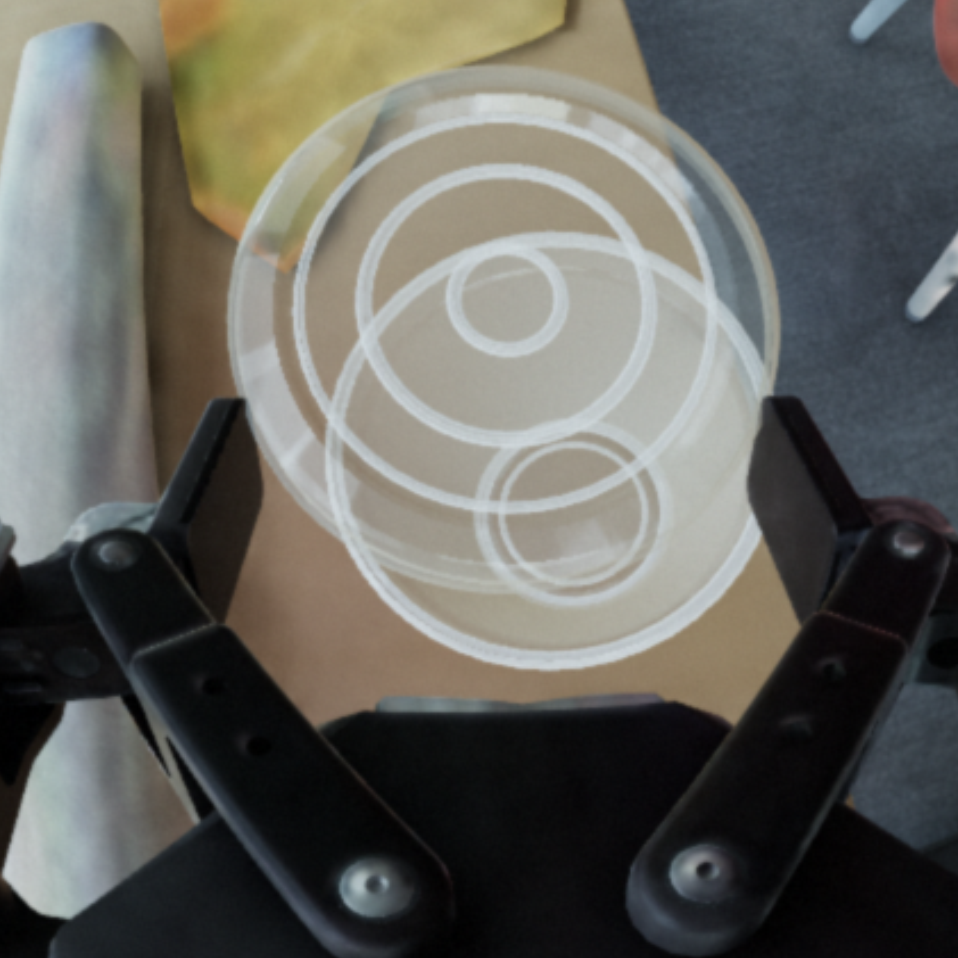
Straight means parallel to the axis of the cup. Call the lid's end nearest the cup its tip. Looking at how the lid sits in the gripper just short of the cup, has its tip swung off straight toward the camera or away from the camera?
Its tip has swung 4° away from the camera.

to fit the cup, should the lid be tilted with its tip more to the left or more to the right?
right

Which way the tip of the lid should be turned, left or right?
It should be turned to the right.

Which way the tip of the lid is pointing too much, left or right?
It points too much to the left.

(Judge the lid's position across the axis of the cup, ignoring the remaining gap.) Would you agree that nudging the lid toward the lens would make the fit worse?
No

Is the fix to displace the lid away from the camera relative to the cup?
No

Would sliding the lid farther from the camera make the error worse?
Yes
